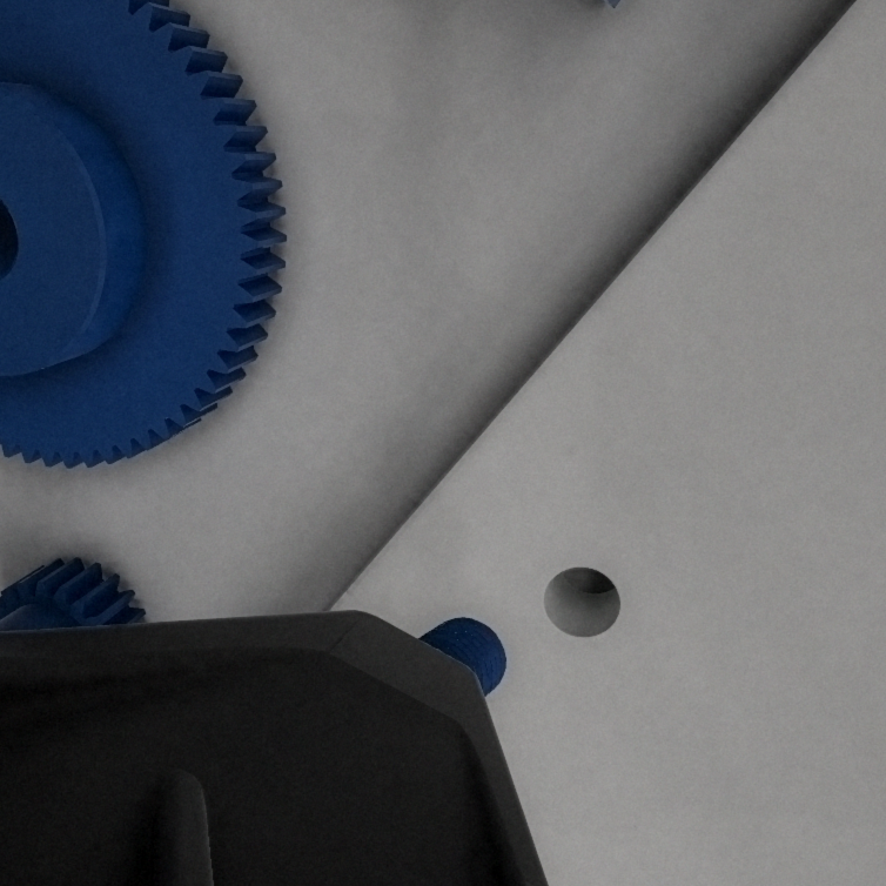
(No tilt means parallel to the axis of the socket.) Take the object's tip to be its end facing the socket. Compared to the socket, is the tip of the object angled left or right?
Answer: Right.
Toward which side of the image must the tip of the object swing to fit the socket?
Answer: Left
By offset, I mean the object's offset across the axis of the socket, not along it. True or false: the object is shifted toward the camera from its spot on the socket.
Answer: True
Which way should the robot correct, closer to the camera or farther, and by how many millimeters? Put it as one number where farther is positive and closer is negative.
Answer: +1.8 mm
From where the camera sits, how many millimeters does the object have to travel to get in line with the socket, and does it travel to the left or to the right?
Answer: 9.3 mm, to the right
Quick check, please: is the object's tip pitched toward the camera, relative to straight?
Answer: No
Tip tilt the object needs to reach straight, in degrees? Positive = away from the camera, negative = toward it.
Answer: -4°
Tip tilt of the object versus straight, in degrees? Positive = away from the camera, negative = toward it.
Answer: +4°
